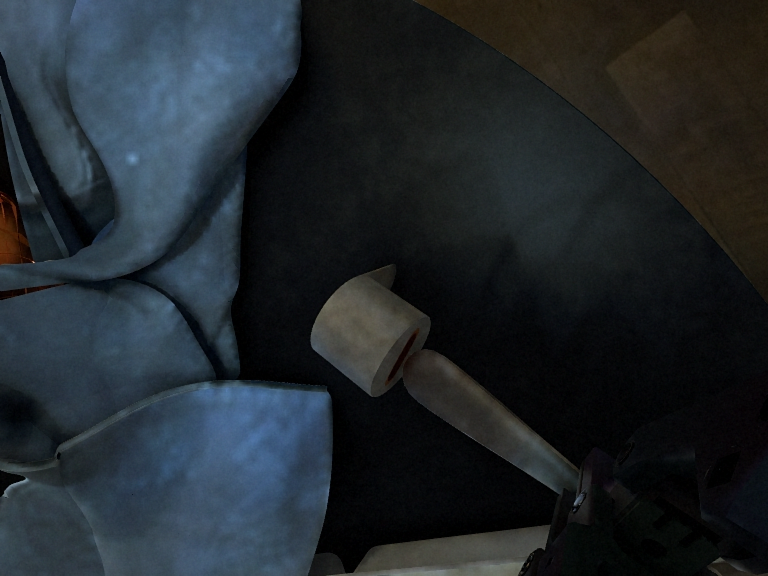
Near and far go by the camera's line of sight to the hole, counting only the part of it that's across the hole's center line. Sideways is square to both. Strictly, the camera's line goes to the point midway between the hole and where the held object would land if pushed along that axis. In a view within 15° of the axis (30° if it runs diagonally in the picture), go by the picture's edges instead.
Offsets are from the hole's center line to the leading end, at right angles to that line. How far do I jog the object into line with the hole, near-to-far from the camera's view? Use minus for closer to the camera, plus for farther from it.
-5.2 mm
